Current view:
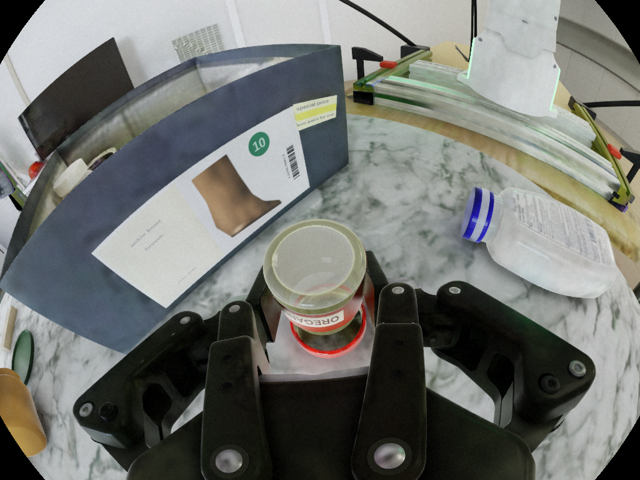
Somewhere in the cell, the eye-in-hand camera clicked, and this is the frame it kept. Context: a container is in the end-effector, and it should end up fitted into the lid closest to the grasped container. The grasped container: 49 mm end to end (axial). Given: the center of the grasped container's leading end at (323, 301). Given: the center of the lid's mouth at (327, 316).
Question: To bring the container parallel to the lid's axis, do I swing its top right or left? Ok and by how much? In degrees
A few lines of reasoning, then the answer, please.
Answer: Bottom at (323, 301)
30 mm back along its center line: (317, 277)
If it were straight, that would be at (316, 277)
The difference has a component of 1.3 px right
At about 2.12 px/mm, that's 1.3 / 2.12 = 0.6 mm
Its top leans asin(0.6 / 30) = 1° that way, so its bottom points left
Final answer: 1 deg left
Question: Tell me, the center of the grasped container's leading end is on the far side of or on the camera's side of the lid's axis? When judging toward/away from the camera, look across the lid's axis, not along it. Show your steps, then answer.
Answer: Bottom at (323, 301), lid at (327, 316)
Gap along the axis ≈ 1.0 mm
Pushed straight in, it lands at (323, 302)
Its miss has a component of 14.7 px away from the camera
Scale that way ≈ 1.61 px/mm
Offset = 14.7 / 1.61 = 9.1 mm
Final answer: Far side
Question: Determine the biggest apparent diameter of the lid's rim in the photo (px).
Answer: 71
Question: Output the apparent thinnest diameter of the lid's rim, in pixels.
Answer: 65
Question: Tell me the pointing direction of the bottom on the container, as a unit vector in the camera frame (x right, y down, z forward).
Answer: [0.10, 0.59, 0.80]
